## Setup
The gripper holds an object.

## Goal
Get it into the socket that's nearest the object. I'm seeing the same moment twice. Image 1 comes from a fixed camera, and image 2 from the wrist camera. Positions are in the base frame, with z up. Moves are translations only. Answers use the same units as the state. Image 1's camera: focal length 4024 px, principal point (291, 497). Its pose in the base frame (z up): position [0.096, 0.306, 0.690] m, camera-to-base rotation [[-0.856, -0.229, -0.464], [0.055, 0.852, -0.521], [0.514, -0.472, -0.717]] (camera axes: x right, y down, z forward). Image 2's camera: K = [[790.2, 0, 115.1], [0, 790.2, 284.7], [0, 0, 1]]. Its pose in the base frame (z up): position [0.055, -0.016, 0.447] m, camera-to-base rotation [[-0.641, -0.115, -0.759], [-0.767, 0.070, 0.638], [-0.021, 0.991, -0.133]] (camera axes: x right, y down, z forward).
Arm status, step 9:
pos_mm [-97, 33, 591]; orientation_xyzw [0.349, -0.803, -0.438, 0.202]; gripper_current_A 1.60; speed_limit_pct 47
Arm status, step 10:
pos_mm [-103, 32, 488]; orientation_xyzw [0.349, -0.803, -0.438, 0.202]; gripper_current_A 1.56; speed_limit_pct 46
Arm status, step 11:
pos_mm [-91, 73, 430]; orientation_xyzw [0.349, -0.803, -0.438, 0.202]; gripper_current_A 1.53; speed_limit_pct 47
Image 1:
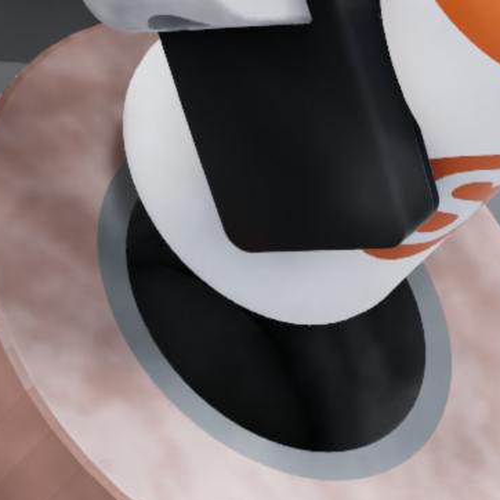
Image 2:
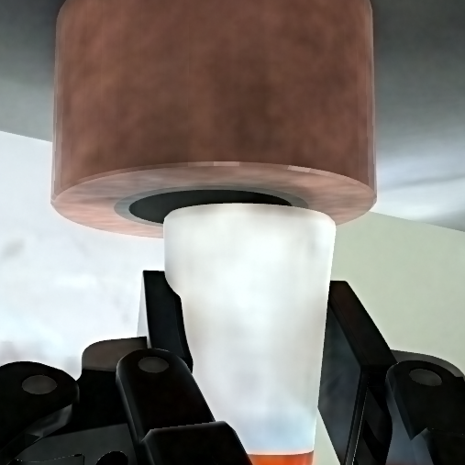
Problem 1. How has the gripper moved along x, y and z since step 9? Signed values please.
[6, 40, -161]
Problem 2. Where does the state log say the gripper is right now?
[-91, 73, 430]
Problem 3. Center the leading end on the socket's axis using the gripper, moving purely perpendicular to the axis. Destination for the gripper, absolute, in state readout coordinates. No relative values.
[-94, 85, 430]
